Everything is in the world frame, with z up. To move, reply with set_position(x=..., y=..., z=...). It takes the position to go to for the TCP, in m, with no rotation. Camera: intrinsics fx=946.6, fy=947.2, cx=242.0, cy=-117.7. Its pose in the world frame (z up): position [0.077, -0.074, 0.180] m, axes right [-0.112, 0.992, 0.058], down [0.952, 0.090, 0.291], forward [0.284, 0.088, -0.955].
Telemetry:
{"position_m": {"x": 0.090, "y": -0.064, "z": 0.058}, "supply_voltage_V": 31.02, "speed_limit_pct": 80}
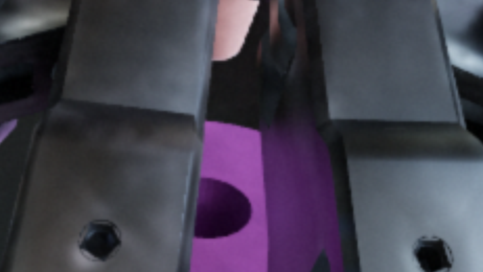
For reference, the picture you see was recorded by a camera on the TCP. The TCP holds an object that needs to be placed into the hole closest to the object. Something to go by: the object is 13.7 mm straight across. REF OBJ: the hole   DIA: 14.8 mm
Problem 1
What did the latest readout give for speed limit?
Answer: 80%
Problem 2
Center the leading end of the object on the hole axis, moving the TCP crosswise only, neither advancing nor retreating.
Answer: set_position(x=0.090, y=-0.062, z=0.058)
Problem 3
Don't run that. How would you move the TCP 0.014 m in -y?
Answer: set_position(x=0.090, y=-0.078, z=0.058)
